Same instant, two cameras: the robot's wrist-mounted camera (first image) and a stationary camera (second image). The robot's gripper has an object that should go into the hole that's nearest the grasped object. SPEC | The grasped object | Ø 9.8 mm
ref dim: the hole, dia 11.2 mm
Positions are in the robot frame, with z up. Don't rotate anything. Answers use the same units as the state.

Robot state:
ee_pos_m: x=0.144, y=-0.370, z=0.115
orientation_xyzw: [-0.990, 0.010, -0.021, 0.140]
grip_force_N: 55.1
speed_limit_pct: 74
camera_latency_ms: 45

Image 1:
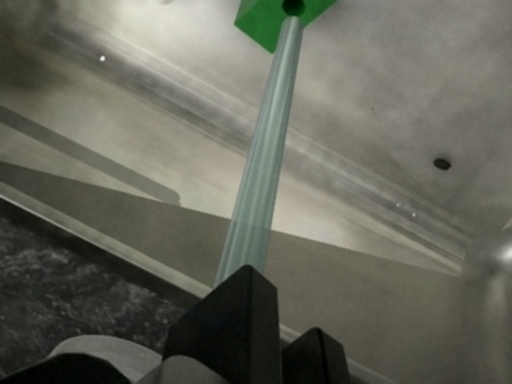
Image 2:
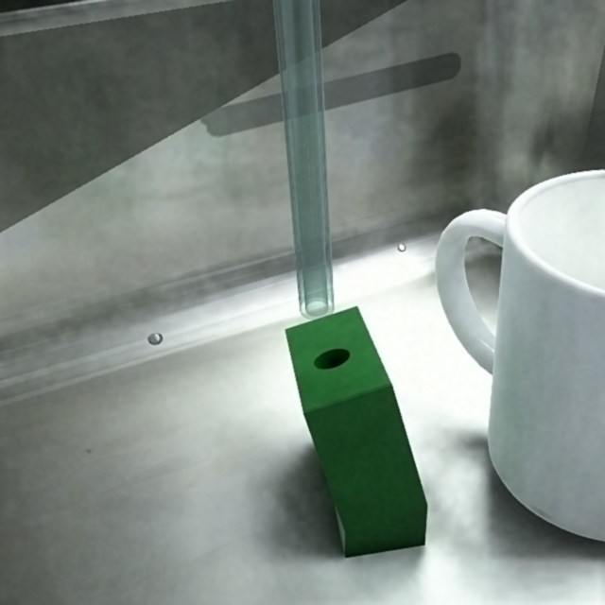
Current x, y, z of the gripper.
x=0.144, y=-0.370, z=0.115
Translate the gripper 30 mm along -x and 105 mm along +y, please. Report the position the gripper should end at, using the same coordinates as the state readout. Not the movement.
x=0.114, y=-0.265, z=0.115
